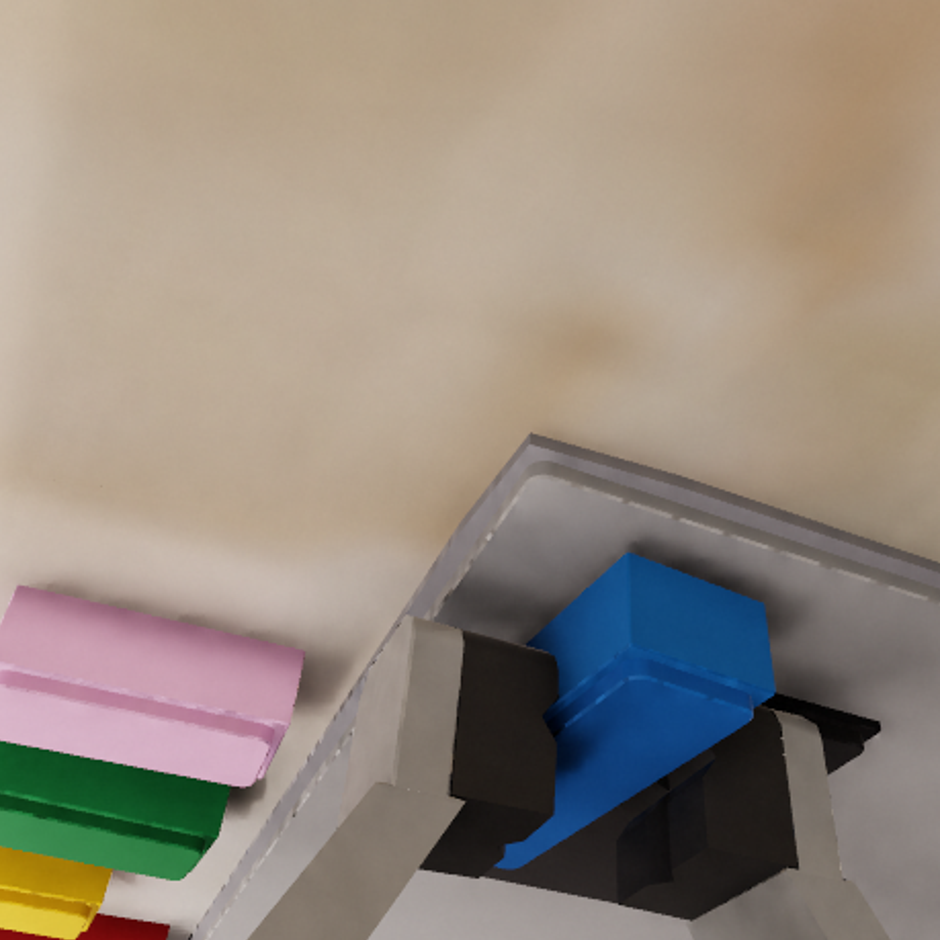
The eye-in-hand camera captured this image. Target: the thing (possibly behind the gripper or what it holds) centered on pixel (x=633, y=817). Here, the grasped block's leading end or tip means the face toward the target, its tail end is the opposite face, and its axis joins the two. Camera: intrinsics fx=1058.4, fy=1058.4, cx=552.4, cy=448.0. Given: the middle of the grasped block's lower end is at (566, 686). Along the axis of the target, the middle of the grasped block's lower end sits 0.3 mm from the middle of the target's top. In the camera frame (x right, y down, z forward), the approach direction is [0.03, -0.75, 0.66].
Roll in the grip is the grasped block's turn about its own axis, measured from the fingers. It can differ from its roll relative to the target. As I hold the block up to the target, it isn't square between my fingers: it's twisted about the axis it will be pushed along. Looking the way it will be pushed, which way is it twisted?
Clockwise
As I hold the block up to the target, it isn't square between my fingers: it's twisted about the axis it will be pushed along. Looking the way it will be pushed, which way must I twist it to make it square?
Counterclockwise
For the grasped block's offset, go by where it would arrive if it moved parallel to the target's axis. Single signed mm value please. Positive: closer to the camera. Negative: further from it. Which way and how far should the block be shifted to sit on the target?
-35.2
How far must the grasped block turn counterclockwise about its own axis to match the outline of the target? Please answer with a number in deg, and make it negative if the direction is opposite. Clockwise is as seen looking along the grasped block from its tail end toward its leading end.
6
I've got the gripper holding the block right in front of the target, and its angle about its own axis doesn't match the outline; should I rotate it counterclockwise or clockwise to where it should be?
Rotate it 6° counterclockwise.
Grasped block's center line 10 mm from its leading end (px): (564, 774)
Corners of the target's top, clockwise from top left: (445, 871), (645, 687), (874, 749), (625, 906)
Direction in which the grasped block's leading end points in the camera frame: [0.02, -0.75, 0.67]
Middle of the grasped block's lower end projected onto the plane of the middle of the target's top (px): (566, 684)
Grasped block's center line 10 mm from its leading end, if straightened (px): (563, 774)
